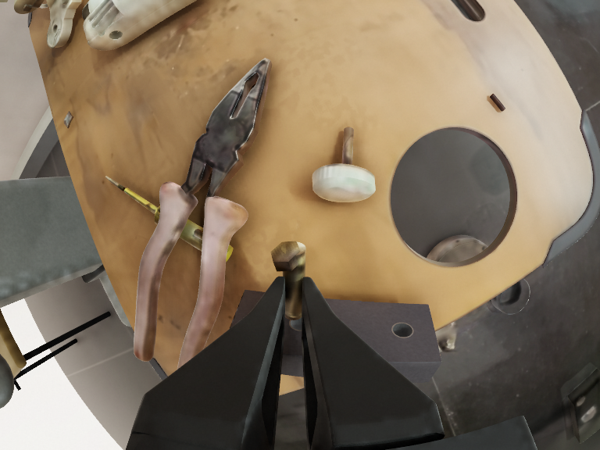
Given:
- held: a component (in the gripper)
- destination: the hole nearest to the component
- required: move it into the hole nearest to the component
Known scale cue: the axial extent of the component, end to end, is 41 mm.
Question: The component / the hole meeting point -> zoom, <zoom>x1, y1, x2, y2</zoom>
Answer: <zoom>220, 220, 350, 350</zoom>
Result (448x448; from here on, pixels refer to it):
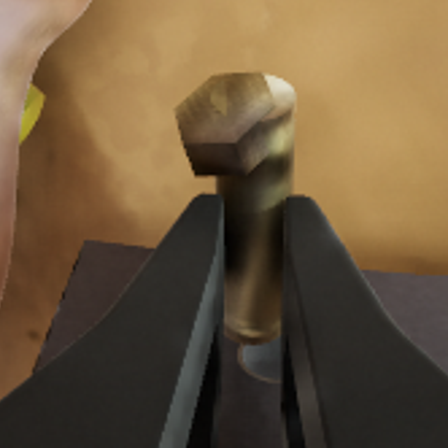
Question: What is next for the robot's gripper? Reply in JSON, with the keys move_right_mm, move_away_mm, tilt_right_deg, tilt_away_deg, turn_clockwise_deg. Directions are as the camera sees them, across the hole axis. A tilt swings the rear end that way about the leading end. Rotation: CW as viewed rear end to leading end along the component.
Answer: {"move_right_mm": 3.4, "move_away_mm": 2.1, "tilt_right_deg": 0, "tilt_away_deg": 4, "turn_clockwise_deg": 0}
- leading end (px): (252, 326)
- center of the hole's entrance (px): (278, 355)
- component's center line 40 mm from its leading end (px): (246, 96)
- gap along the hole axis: 8.7 mm
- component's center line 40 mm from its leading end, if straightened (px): (248, 78)
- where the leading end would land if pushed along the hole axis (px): (253, 367)
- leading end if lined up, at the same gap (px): (278, 314)
